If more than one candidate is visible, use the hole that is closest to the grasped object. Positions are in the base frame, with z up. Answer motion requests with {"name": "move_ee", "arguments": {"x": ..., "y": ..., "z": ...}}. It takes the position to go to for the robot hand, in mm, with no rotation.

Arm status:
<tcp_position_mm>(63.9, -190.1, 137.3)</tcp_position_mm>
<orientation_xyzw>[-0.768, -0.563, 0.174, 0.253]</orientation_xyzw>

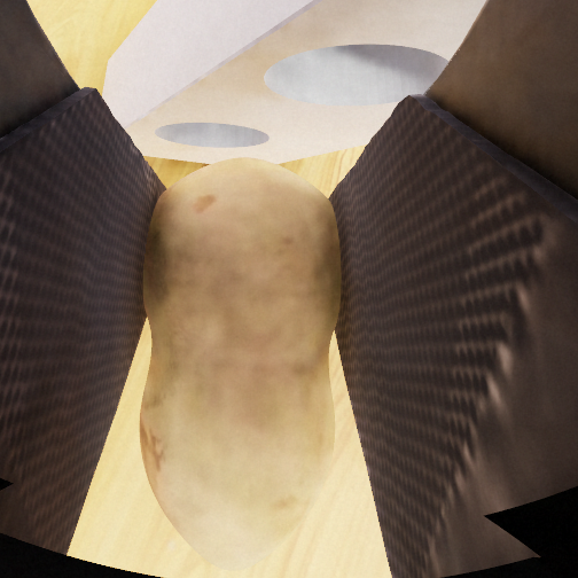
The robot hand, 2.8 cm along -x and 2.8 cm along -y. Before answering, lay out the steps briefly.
Now at (63.9, -190.1, 137.3)
Move by (-28.0, -28.0, 0.0)
x: 63.9 - 28.0 = 35.9
y: -190.1 - 28.0 = -218.1
z: 137.3 + 0.0 = 137.3
Answer: {"name": "move_ee", "arguments": {"x": 35.9, "y": -218.1, "z": 137.3}}
